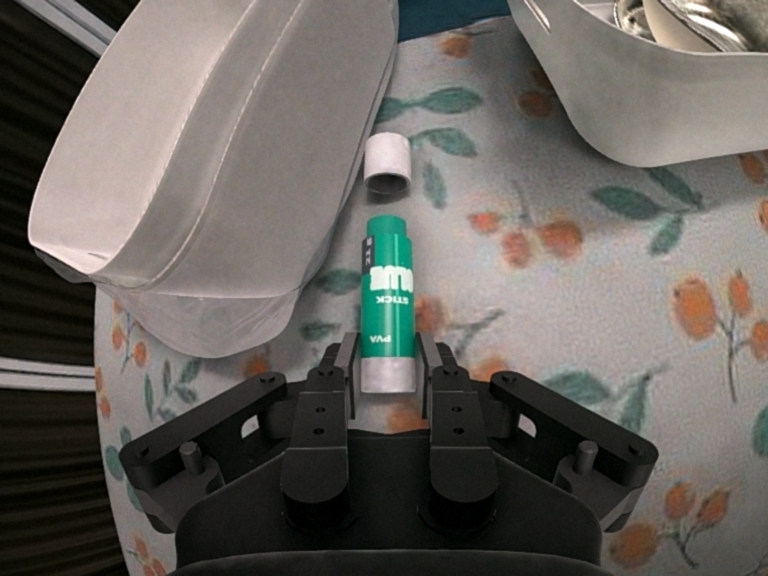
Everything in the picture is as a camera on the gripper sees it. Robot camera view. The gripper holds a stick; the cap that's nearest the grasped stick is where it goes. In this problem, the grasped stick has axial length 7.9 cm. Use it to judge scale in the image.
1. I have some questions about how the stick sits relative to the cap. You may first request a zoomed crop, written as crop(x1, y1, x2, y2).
crop(290, 120, 550, 380)
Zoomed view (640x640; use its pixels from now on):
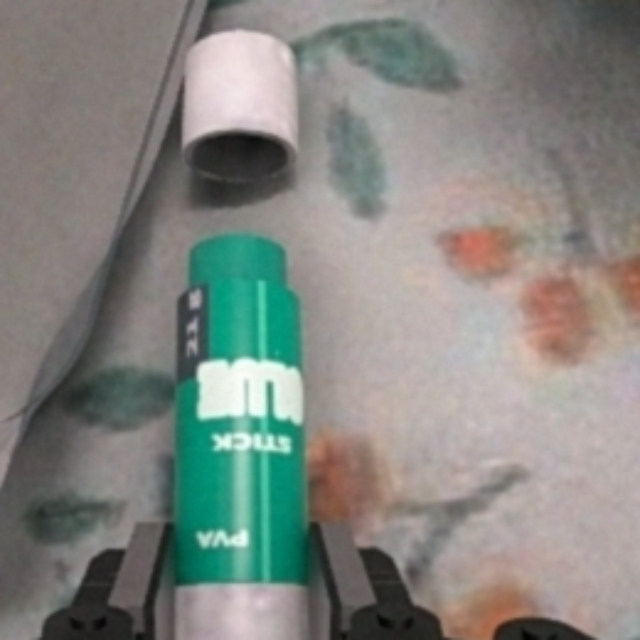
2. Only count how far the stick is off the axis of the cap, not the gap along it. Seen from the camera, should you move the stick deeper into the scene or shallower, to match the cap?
Deeper
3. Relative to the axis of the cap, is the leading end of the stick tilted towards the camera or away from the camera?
away
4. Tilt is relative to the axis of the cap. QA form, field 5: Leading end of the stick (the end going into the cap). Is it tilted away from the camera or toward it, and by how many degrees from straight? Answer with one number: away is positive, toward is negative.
4.4°
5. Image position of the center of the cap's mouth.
(239, 157)
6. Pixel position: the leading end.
(237, 255)
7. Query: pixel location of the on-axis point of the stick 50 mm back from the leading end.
(240, 507)
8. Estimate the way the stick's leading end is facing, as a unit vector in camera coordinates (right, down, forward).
[-0.01, -0.96, 0.27]
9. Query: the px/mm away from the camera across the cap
2.2
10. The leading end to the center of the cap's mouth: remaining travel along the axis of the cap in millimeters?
23.1 mm
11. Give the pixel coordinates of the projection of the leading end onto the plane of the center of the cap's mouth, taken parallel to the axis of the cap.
(239, 152)
